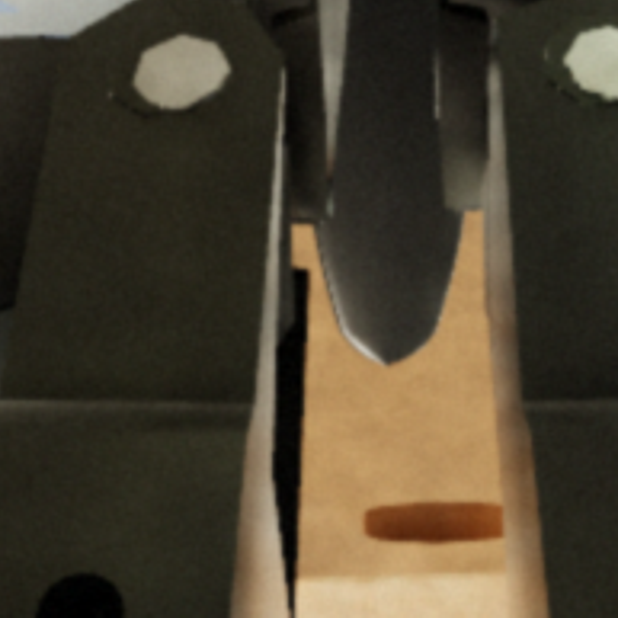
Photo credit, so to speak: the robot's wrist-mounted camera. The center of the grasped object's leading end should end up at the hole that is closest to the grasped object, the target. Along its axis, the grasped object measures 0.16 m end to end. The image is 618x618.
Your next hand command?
Shift the grasped object 4.3 mm to the right and 8.0 mm away from the viewer. Then guide it straight in.
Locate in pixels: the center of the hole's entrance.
(440, 522)
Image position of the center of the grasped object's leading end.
(388, 354)
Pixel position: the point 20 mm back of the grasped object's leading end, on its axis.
(385, 174)
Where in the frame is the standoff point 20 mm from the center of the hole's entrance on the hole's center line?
(437, 373)
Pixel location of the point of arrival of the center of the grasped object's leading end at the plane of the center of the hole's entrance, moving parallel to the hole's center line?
(397, 590)
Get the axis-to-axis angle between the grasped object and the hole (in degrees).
1
